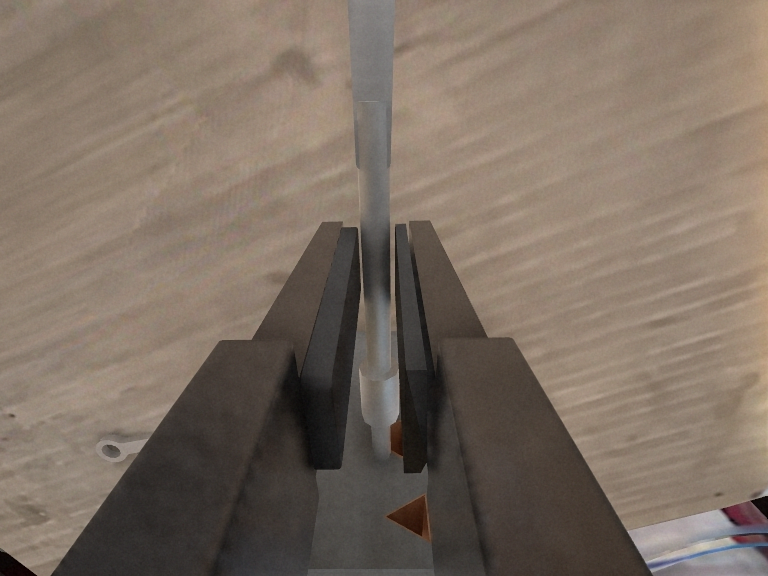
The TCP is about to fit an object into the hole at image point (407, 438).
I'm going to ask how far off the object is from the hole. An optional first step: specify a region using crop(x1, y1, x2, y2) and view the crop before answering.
crop(240, 260, 480, 500)
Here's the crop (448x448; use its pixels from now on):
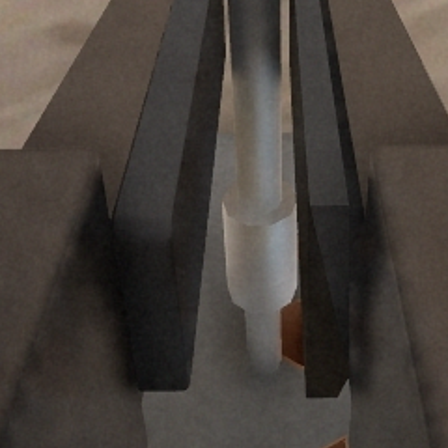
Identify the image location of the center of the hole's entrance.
(312, 332)
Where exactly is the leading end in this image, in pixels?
(264, 359)
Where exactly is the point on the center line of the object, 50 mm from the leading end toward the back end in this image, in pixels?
(257, 58)
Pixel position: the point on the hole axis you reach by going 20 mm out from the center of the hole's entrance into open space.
(316, 225)
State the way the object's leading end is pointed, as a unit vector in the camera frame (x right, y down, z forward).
[0.01, 0.87, 0.50]
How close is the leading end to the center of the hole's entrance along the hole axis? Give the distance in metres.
0.001 m
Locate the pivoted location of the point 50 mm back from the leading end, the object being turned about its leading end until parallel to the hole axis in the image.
(261, 37)
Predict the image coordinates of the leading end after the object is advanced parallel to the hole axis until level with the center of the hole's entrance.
(264, 366)
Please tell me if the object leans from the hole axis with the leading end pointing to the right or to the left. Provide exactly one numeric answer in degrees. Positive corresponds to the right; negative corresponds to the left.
0.2
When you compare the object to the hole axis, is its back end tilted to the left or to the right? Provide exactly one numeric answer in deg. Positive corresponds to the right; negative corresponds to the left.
-0.2
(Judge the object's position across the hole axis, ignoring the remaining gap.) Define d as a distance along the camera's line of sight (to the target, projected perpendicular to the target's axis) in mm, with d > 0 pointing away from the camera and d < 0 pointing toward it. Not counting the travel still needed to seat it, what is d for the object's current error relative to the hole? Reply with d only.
-7
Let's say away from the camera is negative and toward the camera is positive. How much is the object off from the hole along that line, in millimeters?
+7 mm
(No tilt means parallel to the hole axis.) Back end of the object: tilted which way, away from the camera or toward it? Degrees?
Toward the camera, 6.1°
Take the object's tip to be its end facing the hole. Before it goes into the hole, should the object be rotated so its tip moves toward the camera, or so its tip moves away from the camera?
It should be rotated so its tip moves toward the camera.
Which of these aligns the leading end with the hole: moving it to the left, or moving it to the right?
Right
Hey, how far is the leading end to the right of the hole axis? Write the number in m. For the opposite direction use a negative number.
-0.007
